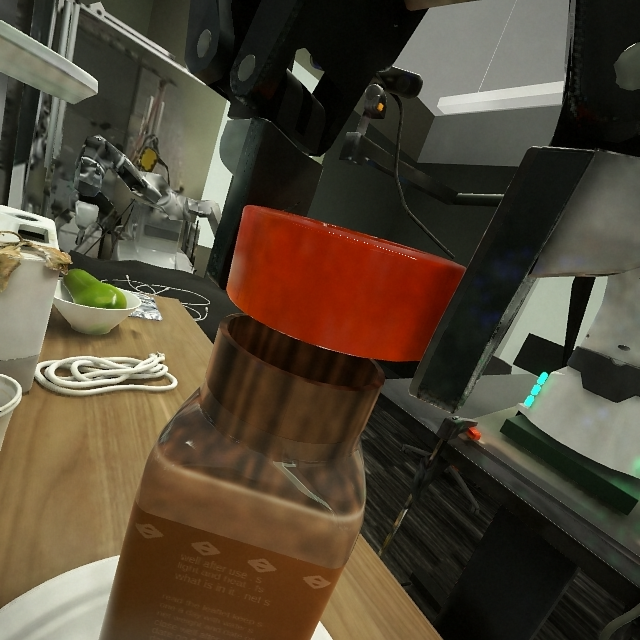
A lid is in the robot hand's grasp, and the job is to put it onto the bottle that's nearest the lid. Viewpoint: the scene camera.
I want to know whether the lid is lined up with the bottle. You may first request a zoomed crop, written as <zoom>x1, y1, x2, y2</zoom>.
<zoom>130, 80, 520, 470</zoom>
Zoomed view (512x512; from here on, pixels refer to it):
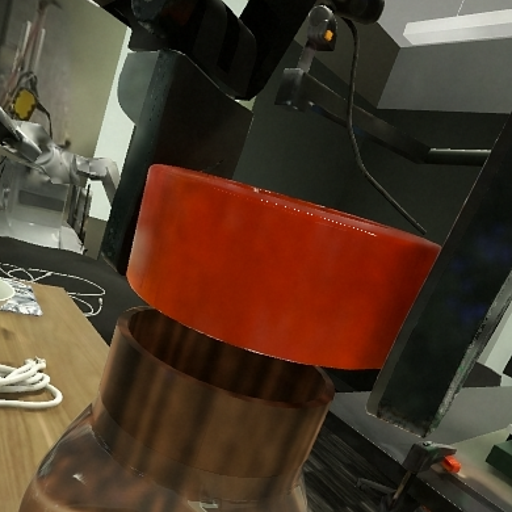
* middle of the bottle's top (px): (230, 347)
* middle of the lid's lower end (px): (267, 302)
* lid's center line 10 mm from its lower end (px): (285, 242)
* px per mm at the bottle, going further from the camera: 1.8
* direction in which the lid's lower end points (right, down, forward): [-0.26, 0.92, 0.30]
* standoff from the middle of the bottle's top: 9 mm
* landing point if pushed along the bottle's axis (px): (247, 355)
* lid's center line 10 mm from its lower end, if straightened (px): (290, 243)

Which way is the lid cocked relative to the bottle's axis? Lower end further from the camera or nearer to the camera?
further

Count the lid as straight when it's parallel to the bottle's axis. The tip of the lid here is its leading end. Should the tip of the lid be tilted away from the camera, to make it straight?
No

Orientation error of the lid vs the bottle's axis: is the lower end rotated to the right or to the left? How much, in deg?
right, 4°
